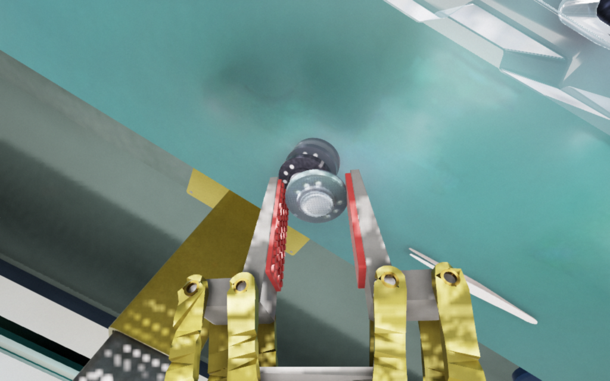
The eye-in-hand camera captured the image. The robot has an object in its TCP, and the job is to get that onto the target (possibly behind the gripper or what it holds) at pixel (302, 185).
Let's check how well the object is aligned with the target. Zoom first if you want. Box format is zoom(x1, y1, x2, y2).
zoom(260, 130, 380, 250)
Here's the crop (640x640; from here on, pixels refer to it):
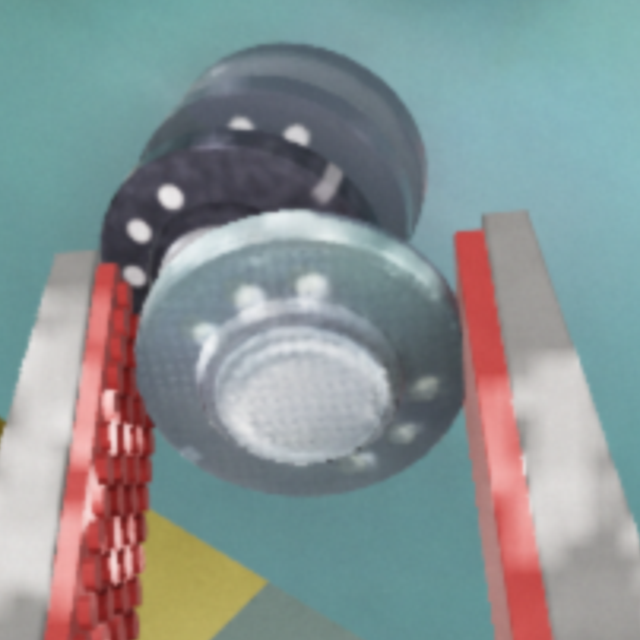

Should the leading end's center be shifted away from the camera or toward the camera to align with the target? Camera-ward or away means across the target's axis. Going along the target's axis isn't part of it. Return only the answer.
Away

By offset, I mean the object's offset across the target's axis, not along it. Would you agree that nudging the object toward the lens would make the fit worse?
Yes

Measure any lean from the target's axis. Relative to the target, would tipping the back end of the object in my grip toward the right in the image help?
No

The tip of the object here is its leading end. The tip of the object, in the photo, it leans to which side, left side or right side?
left
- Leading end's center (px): (301, 348)
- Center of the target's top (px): (227, 298)
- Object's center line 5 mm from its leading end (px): (300, 376)
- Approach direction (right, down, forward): [0.25, -0.57, 0.78]
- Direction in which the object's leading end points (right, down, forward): [0.06, -0.59, 0.80]
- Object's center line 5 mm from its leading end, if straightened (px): (291, 375)
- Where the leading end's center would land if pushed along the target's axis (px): (320, 296)
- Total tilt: 11.4°
